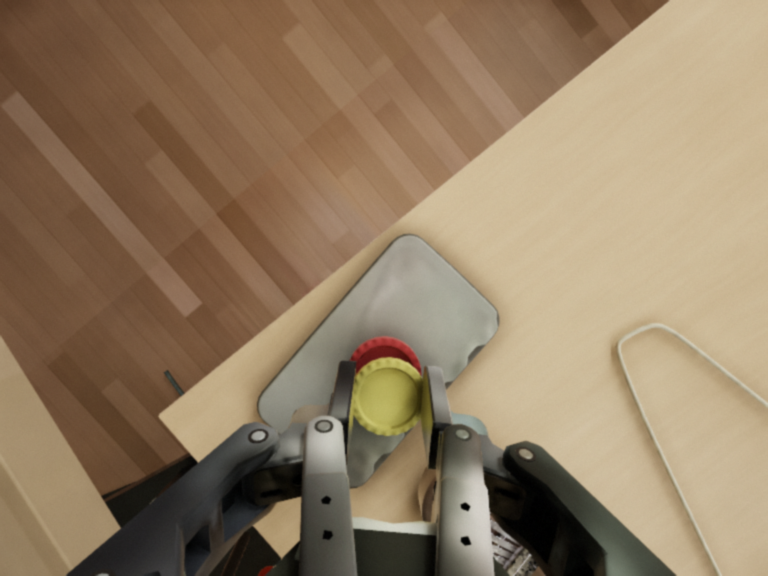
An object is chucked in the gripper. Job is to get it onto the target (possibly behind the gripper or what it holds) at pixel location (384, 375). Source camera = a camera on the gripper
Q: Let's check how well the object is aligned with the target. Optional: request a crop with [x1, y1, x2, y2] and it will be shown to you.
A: [310, 300, 520, 510]
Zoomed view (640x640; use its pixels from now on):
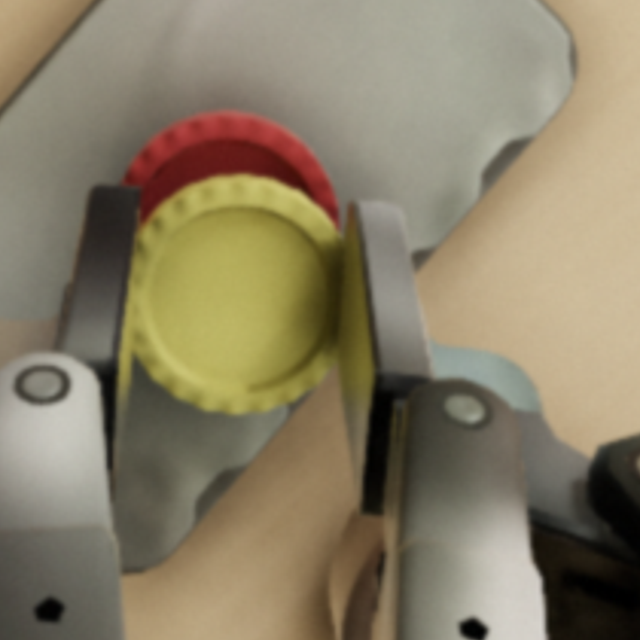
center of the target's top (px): (226, 231)
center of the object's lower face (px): (237, 286)
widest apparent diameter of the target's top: 230 px
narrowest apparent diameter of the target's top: 224 px
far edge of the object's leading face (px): (249, 397)
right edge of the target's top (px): (341, 218)
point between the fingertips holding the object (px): (241, 249)
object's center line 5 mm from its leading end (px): (238, 298)
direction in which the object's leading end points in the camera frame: [-0.02, -0.07, 1.00]
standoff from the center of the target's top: 0 mm
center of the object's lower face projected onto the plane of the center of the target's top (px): (237, 285)
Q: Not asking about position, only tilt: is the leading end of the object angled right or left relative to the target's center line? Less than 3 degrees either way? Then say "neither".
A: neither
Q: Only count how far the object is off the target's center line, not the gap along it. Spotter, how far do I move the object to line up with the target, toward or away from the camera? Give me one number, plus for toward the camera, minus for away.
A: +8 mm
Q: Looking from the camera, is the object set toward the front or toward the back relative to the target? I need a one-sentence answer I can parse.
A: It is set toward the back.
